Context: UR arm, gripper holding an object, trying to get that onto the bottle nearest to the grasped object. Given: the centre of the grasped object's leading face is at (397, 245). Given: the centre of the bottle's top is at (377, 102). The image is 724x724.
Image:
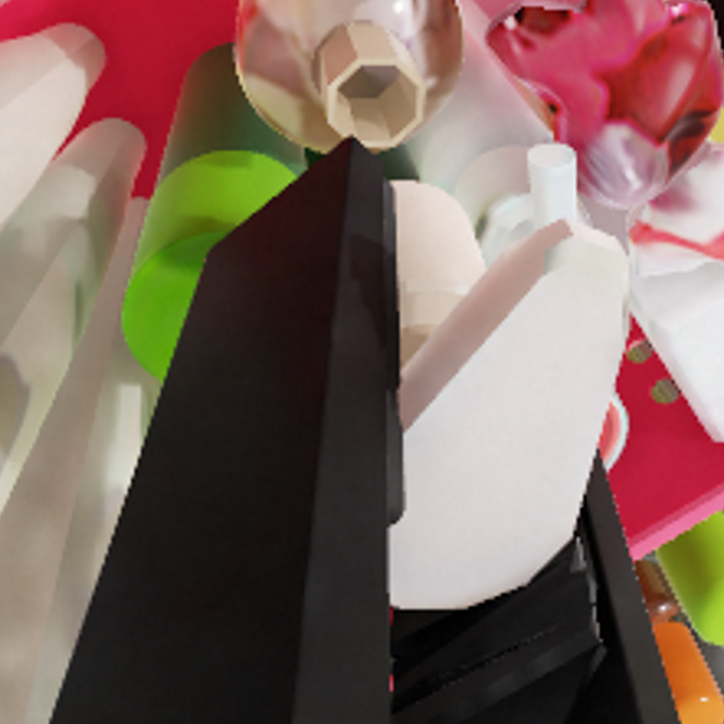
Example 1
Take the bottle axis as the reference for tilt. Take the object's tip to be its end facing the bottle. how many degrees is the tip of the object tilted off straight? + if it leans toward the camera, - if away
+3°
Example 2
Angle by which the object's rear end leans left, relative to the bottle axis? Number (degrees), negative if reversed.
4
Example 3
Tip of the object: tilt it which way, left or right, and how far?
4° to the left
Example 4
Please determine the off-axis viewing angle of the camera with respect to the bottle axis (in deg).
25 degrees
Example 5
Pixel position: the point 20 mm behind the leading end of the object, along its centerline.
(413, 341)
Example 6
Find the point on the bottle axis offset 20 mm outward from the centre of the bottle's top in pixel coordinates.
(393, 149)
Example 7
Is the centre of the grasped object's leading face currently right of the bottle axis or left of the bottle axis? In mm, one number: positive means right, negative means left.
-4
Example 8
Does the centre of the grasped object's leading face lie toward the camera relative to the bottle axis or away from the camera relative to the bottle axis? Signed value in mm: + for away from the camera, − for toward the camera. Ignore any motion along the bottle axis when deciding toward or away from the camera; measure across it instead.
9
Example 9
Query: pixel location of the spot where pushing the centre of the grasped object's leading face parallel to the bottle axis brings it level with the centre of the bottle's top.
(369, 149)
